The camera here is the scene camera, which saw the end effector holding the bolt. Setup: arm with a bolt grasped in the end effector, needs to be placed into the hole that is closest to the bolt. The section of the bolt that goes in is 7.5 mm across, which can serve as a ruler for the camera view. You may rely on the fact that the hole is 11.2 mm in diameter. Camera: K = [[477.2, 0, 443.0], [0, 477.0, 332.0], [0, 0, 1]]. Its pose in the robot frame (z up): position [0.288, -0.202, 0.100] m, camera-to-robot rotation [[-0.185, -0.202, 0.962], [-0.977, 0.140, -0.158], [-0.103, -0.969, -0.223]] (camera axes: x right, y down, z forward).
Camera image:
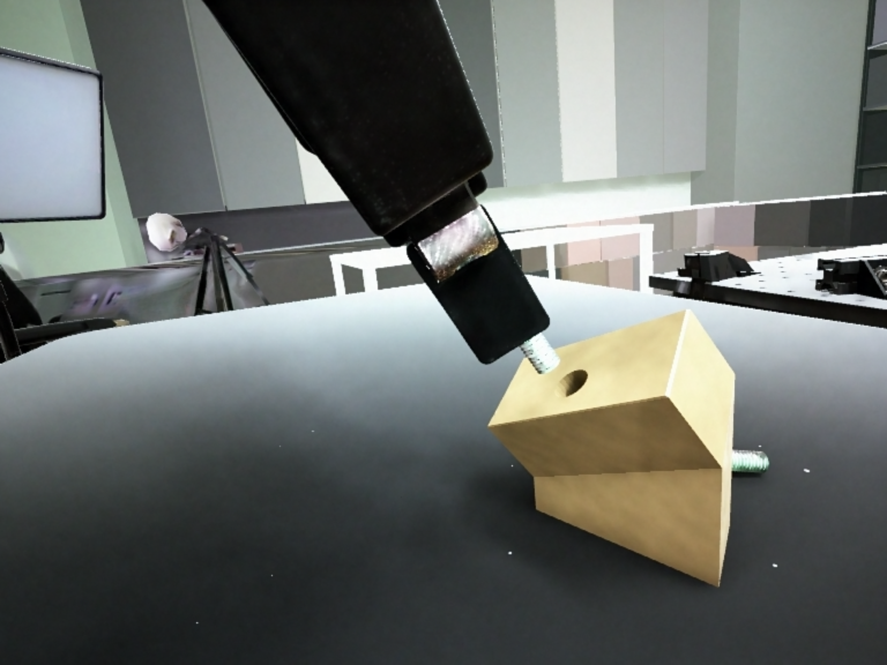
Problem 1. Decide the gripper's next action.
Swing the bolt's back end 4° left and 2° towards the camera, pivoting on its leading end. Move the bolt 2 mm right. Then push it straight in.

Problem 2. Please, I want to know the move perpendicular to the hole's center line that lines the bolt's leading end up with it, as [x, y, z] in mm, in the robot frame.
[0.7, -1.5, 1.0]

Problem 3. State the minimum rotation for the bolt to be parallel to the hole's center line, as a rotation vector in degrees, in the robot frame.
[-4, -1, 1]

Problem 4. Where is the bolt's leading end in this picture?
(548, 365)

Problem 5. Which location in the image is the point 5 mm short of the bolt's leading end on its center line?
(539, 352)

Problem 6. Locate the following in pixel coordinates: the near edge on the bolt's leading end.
(552, 369)

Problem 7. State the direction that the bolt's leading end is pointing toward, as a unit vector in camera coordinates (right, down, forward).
[0.59, 0.77, 0.25]

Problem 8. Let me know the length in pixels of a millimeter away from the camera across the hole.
1.8

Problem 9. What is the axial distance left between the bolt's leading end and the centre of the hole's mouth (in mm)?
10

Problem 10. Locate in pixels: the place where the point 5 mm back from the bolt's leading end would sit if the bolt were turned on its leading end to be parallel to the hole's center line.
(538, 353)

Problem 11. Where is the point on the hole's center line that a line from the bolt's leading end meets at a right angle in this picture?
(552, 360)
